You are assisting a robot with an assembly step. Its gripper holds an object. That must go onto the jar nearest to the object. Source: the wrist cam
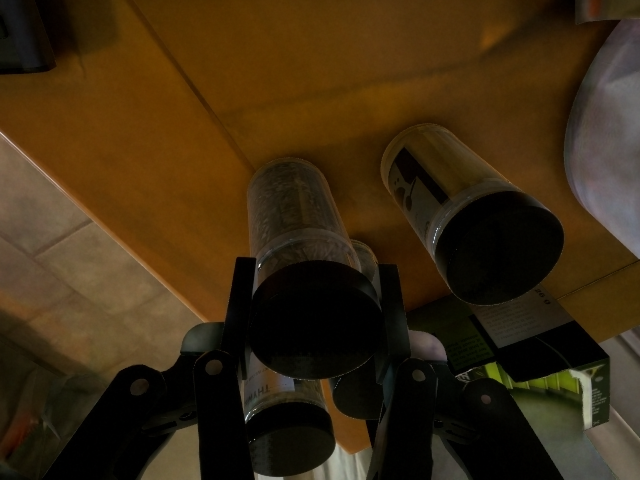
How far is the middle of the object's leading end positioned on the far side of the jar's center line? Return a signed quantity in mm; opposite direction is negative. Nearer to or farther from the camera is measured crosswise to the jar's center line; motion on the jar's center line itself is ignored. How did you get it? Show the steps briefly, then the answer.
Leading end at (314, 311), jar at (307, 283)
Gap along the axis ≈ 18.0 mm
Pushed straight on, it lands at (307, 278)
Its miss has a component of 4.6 px toward the camera
Scale that way ≈ 1.97 px/mm
Offset = 4.6 / 1.97 = 2.3 mm
Answer: -2.3
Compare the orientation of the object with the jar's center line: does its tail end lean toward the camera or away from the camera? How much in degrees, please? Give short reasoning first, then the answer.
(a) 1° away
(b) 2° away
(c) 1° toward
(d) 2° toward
If it were straight, the object would be seen about 45° from end-on
It's seen about 43° from end-on
Its tail end leans 45 - 43 = 2° toward the camera, so its leading end points away from the camera
Answer: d
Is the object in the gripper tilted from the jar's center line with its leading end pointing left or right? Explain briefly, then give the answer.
Leading end at (314, 311)
10 mm back along its center line: (316, 332)
If it were straight, that would be at (319, 332)
The difference has a component of 2.5 px left
At about 3.02 px/mm, that's 2.5 / 3.02 = 0.8 mm
Its tail end leans asin(0.8 / 10) = 5° that way, so its leading end points right
Answer: right
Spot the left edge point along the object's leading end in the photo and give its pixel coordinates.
(251, 322)
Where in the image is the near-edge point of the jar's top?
(297, 238)
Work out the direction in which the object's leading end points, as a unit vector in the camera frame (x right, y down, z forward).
[-0.08, -0.55, 0.83]
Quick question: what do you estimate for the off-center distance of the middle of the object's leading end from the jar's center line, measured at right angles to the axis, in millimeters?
2.4
